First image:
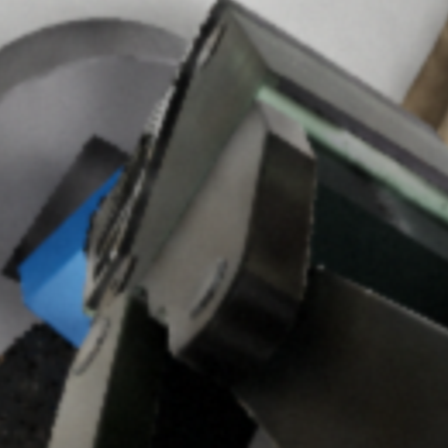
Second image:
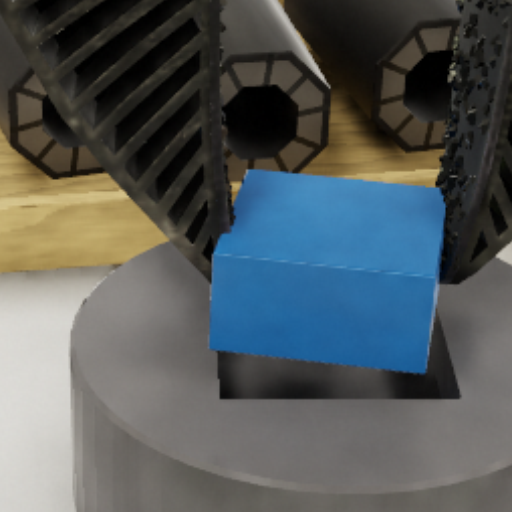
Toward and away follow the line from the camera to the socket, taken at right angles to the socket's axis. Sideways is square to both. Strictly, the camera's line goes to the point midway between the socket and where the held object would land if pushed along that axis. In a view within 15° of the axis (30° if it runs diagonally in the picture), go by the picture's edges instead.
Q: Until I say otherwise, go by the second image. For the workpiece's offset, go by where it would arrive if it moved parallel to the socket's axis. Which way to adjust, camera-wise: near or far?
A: Far.

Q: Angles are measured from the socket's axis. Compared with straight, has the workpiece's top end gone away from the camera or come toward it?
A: Away

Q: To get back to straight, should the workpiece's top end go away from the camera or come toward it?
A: Toward

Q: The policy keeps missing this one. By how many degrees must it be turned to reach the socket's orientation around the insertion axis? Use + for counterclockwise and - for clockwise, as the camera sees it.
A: 12°
